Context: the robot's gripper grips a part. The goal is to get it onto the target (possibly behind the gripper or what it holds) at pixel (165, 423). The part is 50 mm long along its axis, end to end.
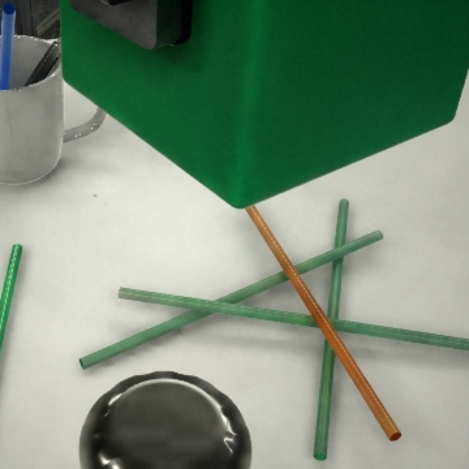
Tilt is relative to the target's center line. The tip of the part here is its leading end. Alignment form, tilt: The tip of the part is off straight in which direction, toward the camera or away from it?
The tip is off straight by 3° toward the camera.

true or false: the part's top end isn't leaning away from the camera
false

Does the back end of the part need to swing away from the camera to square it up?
No

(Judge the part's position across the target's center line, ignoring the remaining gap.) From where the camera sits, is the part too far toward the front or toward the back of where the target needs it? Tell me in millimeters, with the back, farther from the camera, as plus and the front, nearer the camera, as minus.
+5 mm

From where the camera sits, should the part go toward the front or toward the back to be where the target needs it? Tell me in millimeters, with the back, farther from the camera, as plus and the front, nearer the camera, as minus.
-5 mm

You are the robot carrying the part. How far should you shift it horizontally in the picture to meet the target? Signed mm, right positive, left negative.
-13 mm

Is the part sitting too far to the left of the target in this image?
No
